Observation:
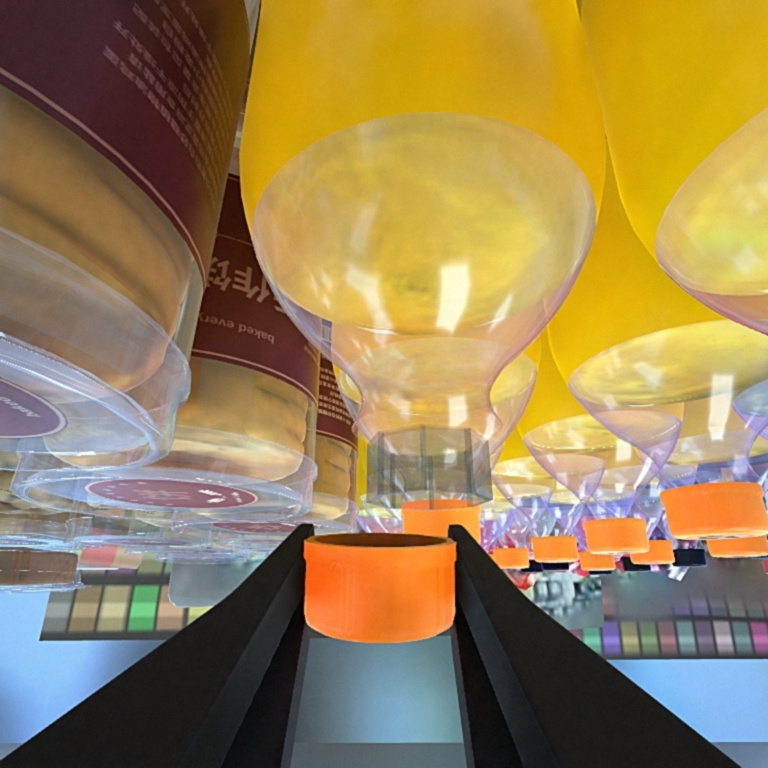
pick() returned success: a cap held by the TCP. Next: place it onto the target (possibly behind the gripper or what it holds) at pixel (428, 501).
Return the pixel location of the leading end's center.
x=380, y=539

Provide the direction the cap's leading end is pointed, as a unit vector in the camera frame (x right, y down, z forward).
[0.01, -0.98, 0.21]

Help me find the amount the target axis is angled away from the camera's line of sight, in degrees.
81°

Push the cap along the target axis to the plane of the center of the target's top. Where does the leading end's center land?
x=380, y=503

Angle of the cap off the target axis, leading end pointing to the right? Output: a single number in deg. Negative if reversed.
+1

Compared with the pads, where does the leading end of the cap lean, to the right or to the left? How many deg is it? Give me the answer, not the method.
0°

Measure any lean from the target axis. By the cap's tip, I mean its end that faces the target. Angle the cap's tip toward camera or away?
away

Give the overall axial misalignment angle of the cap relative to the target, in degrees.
11°
